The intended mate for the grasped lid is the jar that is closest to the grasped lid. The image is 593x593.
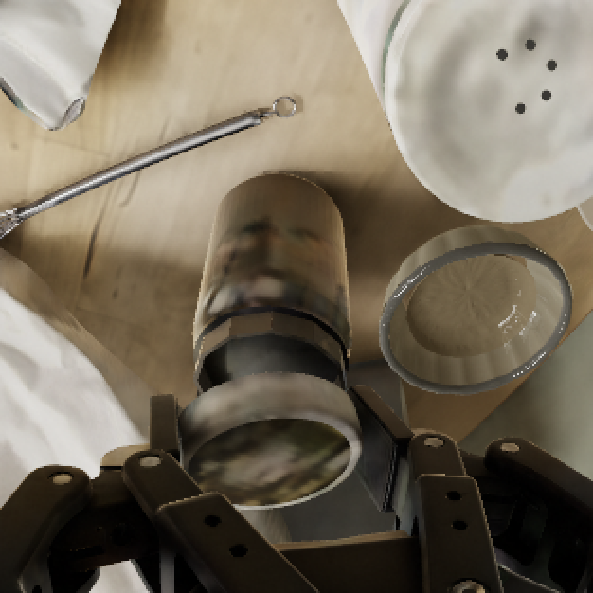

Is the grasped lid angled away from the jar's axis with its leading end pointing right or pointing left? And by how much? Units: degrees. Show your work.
Leading end at [265, 432]
10 mm back along its center line: [269, 461]
If it were straight, that would be at [262, 461]
The difference has a component of 6.7 px right
At about 3.54 px/mm, that's 6.7 / 3.54 = 1.9 mm
Its rear end leans asin(1.9 / 10) = 11° that way, so its leading end points left
=> left, 11°
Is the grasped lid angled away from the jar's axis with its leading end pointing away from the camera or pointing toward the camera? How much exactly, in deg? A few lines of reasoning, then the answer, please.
Leading end at [265, 432]
10 mm back along its center line: [269, 461]
If it were straight, that would be at [262, 461]
The difference has a component of 0.1 px toward the camera
At about 1.87 px/mm, that's 0.1 / 1.87 = 0.1 mm
Its rear end leans asin(0.1 / 10) = 1° that way, so its leading end points away from the camera
=> away, 1°
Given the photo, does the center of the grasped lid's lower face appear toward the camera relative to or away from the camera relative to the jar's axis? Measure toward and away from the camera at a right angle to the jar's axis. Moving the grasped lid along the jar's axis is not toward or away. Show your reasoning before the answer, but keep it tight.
Leading end at [265, 432], jar at [269, 385]
Gap along the axis ≈ 19.4 mm
Pushed straight on, it lands at [269, 381]
Its miss has a component of 4.0 px toward the camera
Scale that way ≈ 2.03 px/mm
Offset = 4.0 / 2.03 = 2.0 mm
=> toward
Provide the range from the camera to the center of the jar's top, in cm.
17.8 cm
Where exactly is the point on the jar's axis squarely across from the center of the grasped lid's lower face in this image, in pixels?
[265, 436]
